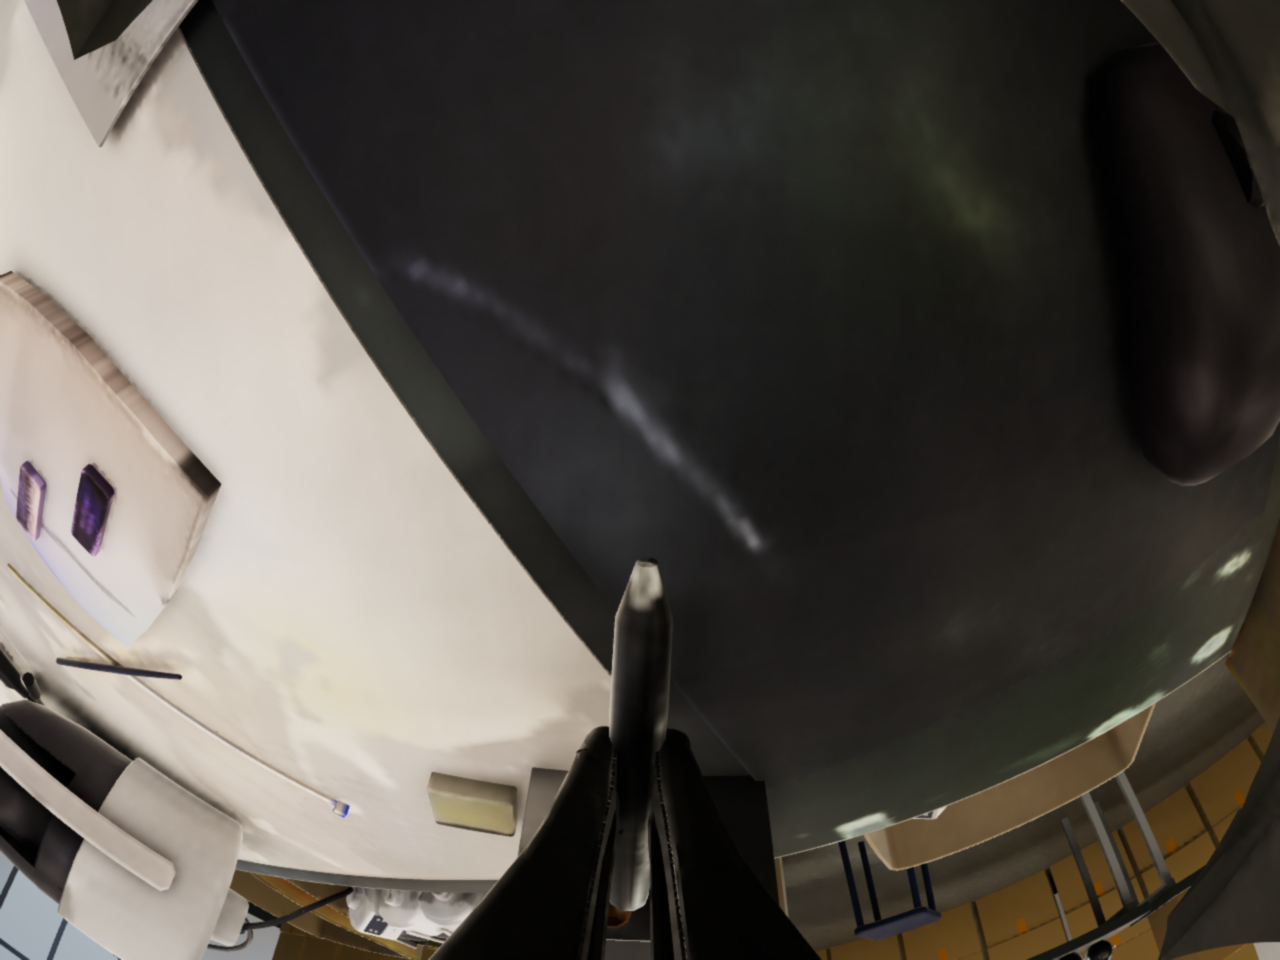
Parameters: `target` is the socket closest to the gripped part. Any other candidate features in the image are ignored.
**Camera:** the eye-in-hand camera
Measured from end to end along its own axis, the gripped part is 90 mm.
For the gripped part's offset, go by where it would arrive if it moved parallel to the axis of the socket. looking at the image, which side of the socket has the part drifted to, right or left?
right
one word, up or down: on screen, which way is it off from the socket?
down
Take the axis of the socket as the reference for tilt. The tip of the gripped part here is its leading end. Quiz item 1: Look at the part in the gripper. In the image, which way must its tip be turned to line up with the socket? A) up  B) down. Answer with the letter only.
A
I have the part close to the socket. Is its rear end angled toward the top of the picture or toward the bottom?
Top
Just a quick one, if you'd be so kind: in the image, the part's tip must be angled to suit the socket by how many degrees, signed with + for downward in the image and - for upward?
-11°
